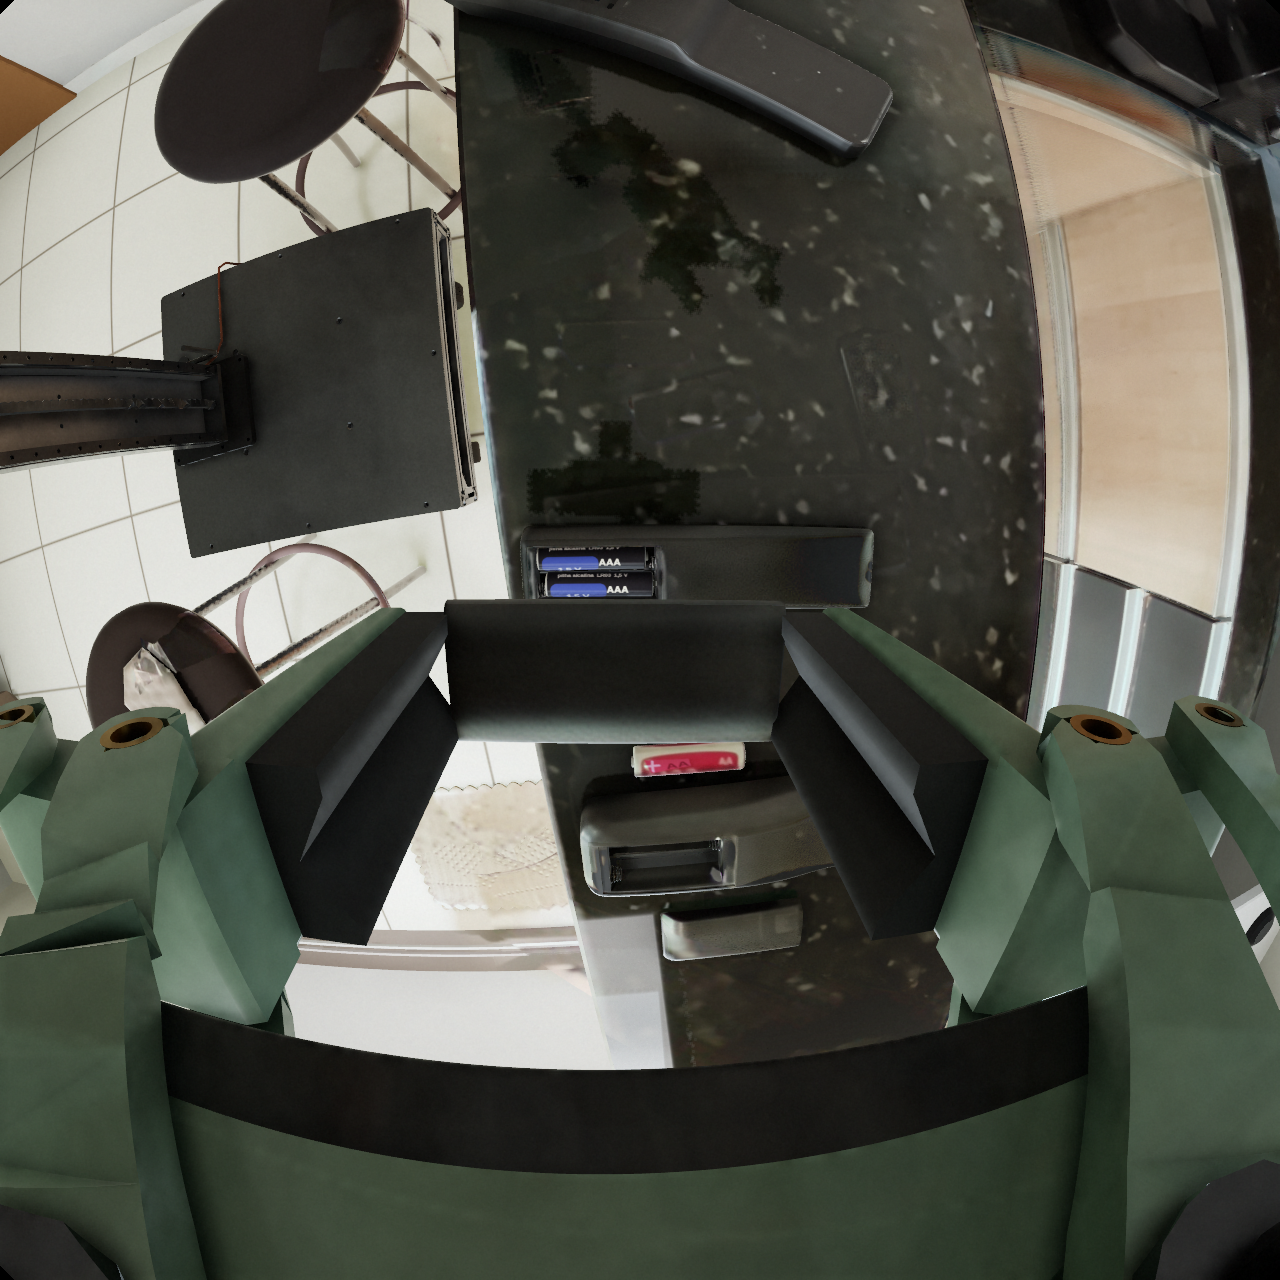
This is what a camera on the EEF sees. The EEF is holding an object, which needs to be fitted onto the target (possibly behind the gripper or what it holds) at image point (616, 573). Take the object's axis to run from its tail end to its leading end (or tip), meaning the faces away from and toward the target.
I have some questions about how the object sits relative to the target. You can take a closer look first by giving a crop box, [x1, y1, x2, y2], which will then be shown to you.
[390, 380, 850, 840]
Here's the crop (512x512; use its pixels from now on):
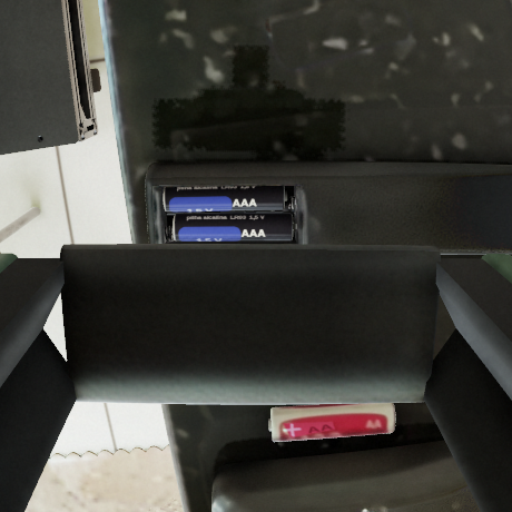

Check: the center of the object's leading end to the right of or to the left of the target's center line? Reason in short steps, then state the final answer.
Leading end at [250, 325], target at [251, 215]
Gap along the axis ≈ 145.3 mm
Pushed straight on, it lands at [248, 174]
Its miss has a component of 2.5 px to the left
Scale that way ≈ 2.86 px/mm
Offset = 2.5 / 2.86 = 0.9 mm
Final answer: left

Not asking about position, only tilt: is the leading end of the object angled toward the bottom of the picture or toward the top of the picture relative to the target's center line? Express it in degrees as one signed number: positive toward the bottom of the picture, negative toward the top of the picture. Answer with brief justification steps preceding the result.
Leading end at [250, 325]
10 mm back along its center line: [250, 352]
If it were straight, that would be at [250, 353]
The difference has a component of 1.0 px toward the top of the picture
At about 7.04 px/mm, that's 1.0 / 7.04 = 0.1 mm
Its tail end leans asin(0.1 / 10) = 1° that way, so its leading end points toward the bottom of the picture
Final answer: 1

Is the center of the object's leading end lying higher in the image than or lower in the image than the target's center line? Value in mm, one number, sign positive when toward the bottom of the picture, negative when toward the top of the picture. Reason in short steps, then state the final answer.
Leading end at [250, 325], target at [251, 215]
Gap along the axis ≈ 145.3 mm
Pushed straight on, it lands at [248, 174]
Its miss has a component of 41.4 px toward the top of the picture
Scale that way ≈ 2.8 px/mm
Offset = 41.4 / 2.8 = 14.8 mm
Final answer: -14.8
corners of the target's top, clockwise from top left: [144, 177], [359, 175], [356, 253], [147, 256]
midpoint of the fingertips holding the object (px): [250, 320]
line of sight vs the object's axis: 20 degrees
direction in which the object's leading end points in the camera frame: [-0.04, -0.30, 0.95]
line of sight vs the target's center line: 12 degrees
